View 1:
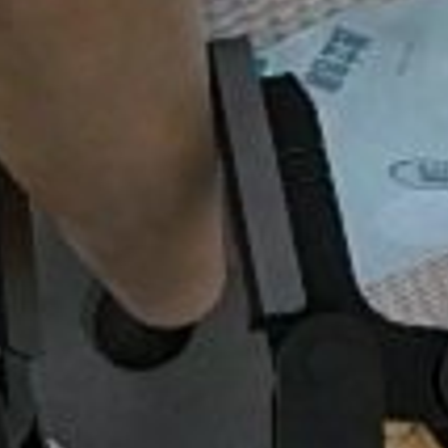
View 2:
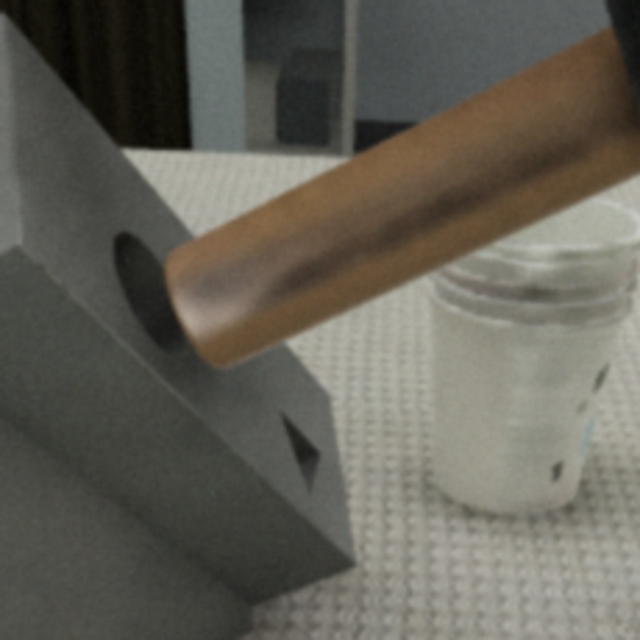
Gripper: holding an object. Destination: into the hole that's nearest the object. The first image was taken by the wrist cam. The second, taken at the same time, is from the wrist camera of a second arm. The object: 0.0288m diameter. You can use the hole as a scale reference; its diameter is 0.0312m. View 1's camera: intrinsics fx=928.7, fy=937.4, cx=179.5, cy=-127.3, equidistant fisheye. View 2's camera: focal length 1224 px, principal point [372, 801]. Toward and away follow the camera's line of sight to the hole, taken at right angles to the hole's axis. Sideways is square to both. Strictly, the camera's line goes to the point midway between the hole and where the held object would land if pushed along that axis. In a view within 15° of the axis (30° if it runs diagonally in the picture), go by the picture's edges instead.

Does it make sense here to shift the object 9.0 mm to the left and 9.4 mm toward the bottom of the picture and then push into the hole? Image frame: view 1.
Yes. It's already straight, so go ahead.
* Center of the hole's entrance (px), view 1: [138, 314]
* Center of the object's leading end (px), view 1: [168, 273]
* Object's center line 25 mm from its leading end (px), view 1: [161, 256]
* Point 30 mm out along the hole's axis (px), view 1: [126, 300]
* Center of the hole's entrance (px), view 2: [151, 295]
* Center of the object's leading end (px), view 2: [195, 312]
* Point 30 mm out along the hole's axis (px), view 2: [255, 242]
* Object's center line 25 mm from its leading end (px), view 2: [285, 268]
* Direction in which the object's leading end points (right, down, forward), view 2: [-0.89, 0.27, 0.36]
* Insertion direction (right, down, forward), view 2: [-0.89, 0.27, 0.36]
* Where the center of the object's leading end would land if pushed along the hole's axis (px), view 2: [153, 333]
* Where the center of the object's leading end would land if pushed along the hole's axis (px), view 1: [171, 280]
